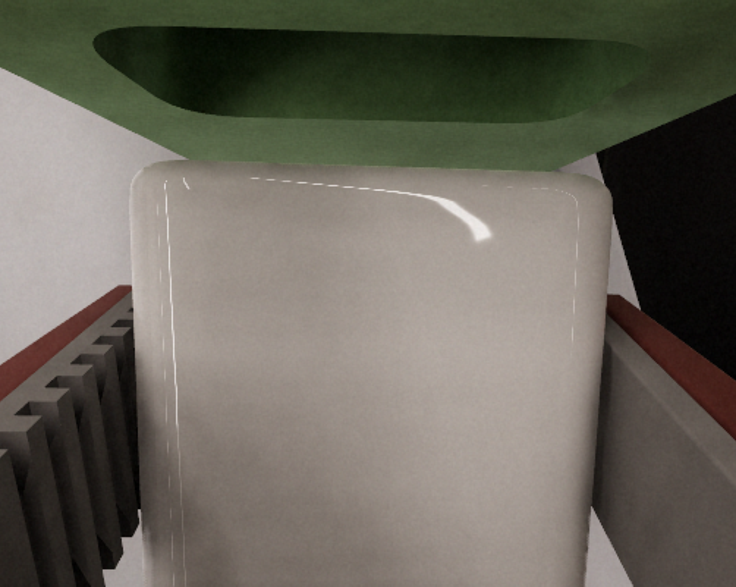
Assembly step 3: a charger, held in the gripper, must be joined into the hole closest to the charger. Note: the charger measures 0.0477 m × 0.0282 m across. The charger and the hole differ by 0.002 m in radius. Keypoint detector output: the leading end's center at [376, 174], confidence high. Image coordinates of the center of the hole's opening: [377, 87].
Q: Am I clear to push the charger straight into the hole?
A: No. Tilt the charger's back end 3.1° toward the camera, pivoting on its leading end. Turn it 2.2° counterclockwise, as seen from its back end. Then push it straight in.
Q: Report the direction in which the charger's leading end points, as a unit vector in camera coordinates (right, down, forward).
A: [0.02, -0.99, -0.13]
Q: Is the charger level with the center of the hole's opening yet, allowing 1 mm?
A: No
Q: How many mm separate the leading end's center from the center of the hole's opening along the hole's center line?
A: 9.1 mm
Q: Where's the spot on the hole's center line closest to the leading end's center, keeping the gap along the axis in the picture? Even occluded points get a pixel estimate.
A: [376, 173]
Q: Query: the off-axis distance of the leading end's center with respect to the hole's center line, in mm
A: 0.7
